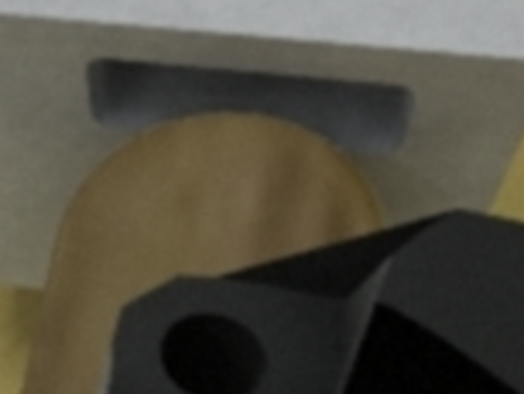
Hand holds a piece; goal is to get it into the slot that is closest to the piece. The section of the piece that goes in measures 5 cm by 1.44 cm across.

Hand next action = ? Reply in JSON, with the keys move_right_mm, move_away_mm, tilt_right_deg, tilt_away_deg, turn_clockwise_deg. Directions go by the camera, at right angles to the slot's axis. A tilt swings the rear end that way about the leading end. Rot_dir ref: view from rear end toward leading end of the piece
{"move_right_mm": 0.0, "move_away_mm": -3.9, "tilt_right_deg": 0, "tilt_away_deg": 0, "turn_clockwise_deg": 2}
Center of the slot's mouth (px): (245, 107)
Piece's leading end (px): (240, 136)
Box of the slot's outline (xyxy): [84, 56, 420, 156]
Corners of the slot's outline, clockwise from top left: (84, 56), (420, 87), (399, 156), (92, 124)
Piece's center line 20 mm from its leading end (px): (223, 241)
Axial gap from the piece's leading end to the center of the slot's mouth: 2 mm
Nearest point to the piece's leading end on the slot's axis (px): (243, 119)
